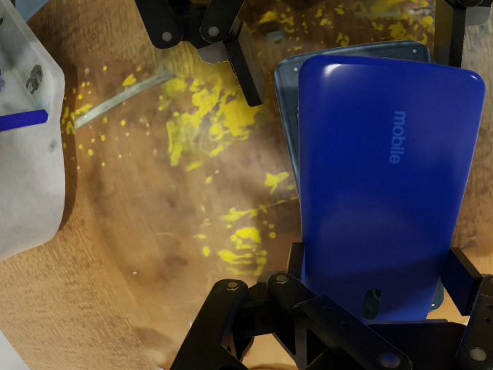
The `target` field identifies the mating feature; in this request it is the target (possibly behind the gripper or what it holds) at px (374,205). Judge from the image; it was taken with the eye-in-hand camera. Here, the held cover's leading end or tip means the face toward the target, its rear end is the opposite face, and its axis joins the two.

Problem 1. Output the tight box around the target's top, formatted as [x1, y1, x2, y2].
[268, 37, 444, 328]
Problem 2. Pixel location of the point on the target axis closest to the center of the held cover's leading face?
[378, 218]
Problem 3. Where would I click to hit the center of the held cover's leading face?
[380, 233]
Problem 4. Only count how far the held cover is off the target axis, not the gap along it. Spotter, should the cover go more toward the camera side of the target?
Yes
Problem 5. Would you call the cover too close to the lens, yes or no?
No
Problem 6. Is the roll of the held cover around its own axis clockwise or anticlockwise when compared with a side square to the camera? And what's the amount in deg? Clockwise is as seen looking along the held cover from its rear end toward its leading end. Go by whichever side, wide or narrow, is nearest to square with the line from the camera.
Clockwise, 18°
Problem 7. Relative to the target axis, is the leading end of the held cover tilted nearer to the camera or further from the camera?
Nearer
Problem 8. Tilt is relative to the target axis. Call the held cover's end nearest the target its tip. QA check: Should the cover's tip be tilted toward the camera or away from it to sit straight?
The tip should be tilted 8° away from the camera.
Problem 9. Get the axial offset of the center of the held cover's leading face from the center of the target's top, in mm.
18 mm
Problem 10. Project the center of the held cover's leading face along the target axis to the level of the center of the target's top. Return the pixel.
[376, 219]
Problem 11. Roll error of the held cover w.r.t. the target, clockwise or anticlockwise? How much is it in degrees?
Clockwise, 11°
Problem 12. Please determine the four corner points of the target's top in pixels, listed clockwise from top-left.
[268, 60], [430, 37], [444, 310], [330, 328]
